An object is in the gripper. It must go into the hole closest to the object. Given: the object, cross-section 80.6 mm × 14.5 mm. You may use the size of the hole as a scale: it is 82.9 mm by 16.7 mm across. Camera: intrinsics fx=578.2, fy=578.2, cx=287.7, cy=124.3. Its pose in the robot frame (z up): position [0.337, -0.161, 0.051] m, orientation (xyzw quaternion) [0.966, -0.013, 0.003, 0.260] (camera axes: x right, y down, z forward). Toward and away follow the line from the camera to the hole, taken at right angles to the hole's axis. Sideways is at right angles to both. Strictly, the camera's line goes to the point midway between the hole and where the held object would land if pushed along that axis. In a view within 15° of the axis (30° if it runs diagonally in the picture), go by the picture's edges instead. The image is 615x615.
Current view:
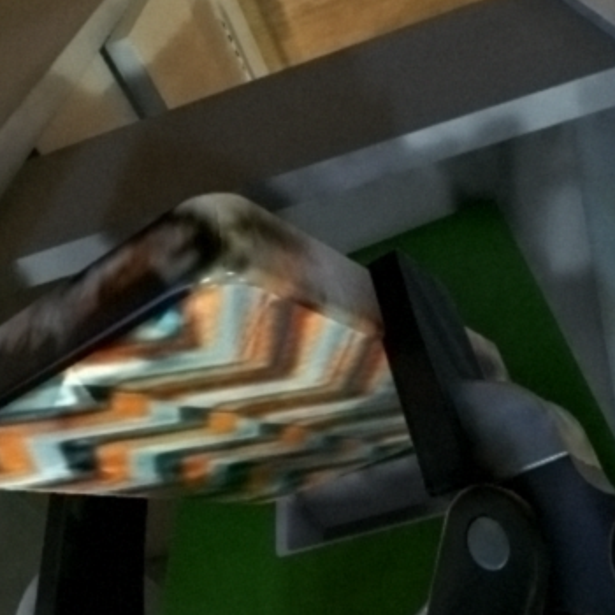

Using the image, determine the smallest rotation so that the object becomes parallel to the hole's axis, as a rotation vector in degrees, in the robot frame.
[-17, -8, -12]
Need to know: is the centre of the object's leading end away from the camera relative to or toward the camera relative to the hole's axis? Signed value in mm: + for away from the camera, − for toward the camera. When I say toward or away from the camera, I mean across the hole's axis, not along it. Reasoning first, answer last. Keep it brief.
Leading end at (377, 428), hole at (413, 486)
Gap along the axis ≈ 28.5 mm
Pushed straight in, it lands at (415, 480)
Its miss has a component of 2.6 px away from the camera
Scale that way ≈ 3.48 px/mm
Offset = 2.6 / 3.48 = 0.7 mm
Answer: +0.7
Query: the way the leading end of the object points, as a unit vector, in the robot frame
[0.59, -0.74, -0.32]
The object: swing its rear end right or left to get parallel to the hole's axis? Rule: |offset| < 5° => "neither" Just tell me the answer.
Right
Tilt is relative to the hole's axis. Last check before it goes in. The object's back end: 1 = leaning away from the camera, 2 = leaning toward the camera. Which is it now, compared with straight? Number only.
2
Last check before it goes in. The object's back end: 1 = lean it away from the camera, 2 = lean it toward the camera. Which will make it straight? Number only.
1
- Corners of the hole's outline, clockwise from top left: (286, 492), (544, 418), (569, 479), (286, 552)
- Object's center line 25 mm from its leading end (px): (324, 416)
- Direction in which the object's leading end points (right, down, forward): [0.60, 0.46, 0.65]
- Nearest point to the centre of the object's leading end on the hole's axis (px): (374, 434)
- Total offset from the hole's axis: 1.6 mm
